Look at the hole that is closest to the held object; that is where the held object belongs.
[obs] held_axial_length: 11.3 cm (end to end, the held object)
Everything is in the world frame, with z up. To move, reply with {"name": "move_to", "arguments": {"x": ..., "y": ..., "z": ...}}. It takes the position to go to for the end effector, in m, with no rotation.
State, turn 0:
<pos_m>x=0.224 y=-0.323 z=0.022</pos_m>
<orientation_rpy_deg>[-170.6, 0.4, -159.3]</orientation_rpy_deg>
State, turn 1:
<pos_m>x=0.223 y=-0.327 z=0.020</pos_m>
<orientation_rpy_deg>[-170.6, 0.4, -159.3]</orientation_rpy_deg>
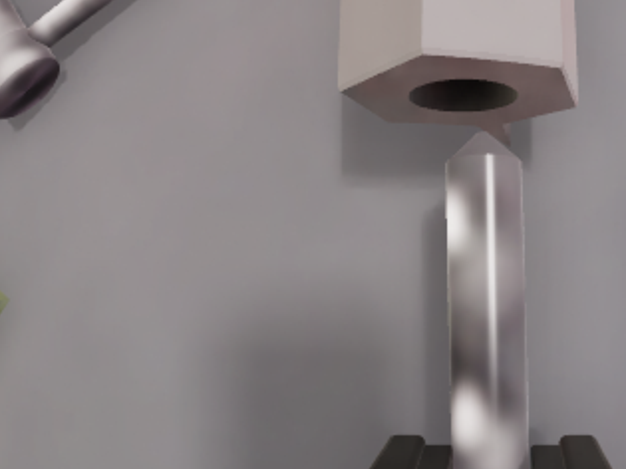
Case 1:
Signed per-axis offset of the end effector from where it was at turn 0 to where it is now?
x=-0.001 y=-0.004 z=-0.002
